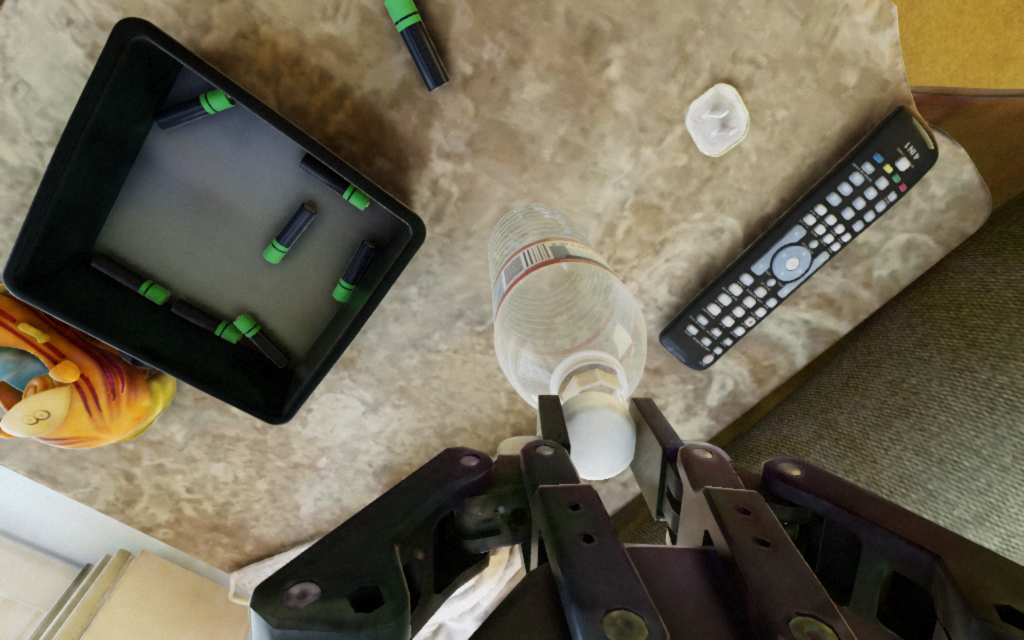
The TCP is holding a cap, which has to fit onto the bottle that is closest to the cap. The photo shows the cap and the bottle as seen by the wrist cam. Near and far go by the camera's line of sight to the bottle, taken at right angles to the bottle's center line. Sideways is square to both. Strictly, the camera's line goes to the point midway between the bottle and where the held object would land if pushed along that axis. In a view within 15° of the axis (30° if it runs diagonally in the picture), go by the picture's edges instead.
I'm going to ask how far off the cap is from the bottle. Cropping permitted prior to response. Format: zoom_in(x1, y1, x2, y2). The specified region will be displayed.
zoom_in(520, 320, 660, 460)
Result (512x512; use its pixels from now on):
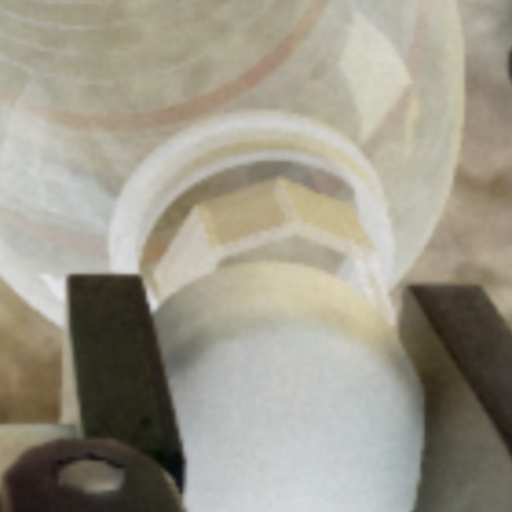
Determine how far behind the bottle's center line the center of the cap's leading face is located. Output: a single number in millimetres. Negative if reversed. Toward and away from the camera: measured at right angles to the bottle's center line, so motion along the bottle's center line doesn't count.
3
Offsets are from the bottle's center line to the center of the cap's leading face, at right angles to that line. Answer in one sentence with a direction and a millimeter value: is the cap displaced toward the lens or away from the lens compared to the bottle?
It is displaced 3 mm away from the lens.
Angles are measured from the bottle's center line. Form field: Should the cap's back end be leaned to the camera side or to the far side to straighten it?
The back end should be leaned 14° to the far side.
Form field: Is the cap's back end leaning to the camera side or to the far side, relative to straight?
The back end leans 14° to the camera side.
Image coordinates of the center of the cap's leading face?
(262, 400)
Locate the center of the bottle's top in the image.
(282, 321)
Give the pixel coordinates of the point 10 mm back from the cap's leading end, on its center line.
(281, 448)
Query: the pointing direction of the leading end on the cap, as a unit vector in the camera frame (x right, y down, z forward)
[-0.01, -0.20, 0.98]
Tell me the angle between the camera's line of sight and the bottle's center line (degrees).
37
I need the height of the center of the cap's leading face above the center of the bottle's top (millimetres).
6
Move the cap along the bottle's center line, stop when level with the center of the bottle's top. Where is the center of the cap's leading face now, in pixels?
(249, 363)
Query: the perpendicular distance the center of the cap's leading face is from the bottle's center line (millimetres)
5
